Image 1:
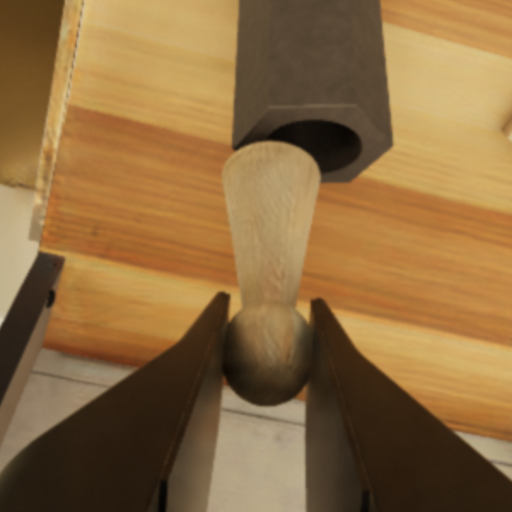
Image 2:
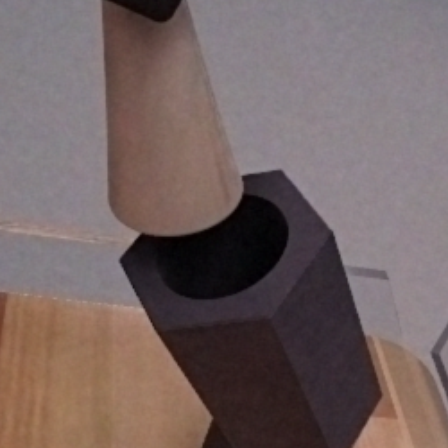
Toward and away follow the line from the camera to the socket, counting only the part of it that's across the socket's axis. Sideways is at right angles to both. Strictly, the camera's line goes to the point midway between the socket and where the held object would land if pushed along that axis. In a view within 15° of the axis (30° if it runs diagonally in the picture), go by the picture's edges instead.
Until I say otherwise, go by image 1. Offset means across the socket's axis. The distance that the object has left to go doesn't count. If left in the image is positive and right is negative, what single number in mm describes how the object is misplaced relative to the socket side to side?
+10.5 mm
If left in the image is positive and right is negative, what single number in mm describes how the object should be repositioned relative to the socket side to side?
-10.5 mm
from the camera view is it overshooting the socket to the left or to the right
to the left
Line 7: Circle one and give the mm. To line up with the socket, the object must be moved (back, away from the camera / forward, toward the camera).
Forward, toward the camera, 2.6 mm
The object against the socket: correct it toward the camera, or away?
toward the camera
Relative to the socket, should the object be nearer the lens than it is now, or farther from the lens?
Nearer
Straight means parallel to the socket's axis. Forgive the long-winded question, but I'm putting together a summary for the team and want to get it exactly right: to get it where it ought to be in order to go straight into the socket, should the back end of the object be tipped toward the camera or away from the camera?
Away
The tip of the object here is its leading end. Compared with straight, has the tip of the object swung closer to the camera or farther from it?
farther
